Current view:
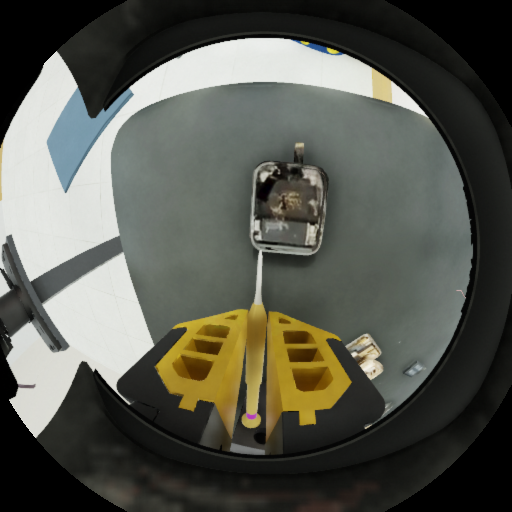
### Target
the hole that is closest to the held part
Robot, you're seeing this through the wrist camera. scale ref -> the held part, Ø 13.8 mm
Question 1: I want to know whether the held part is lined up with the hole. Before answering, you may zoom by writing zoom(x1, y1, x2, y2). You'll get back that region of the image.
zoom(190, 370, 290, 470)
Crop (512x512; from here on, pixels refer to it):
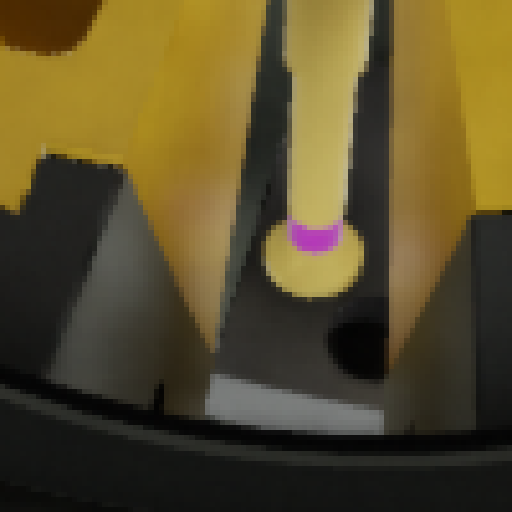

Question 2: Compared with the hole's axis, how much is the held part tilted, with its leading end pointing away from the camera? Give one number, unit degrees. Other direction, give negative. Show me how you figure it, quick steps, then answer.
Leading end at [313, 263]
50 mm back along its center line: [325, 51]
If it were straight, that would be at [356, 113]
The difference has a component of 53.0 px farther from the camera
At about 7.2 px/mm, that's 53.0 / 7.2 = 7.4 mm
Its tail end leans asin(7.4 / 50) = 9° that way, so its leading end points closer to the camera
=> -9

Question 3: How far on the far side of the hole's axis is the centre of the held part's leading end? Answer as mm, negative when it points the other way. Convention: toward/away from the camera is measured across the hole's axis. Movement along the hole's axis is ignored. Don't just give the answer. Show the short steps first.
Leading end at [313, 263], hole at [376, 338]
Gap along the axis ≈ 10.7 mm
Pushed straight in, it lands at [306, 284]
Its miss has a component of 28.8 px farther from the camera
Scale that way ≈ 5.62 px/mm
Offset = 28.8 / 5.62 = 5.1 mm
=> 5.1

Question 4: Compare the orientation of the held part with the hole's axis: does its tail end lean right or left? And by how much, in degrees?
Left, 7°

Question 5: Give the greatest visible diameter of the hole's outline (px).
102 px

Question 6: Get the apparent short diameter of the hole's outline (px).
85 px

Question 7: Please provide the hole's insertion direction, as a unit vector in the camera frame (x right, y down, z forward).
[-0.11, 0.93, 0.36]

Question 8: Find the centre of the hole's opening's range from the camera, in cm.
17.2 cm

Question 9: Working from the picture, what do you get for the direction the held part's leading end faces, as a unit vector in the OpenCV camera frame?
[-0.04, 0.98, 0.19]

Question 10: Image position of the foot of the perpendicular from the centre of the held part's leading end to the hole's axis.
[387, 319]
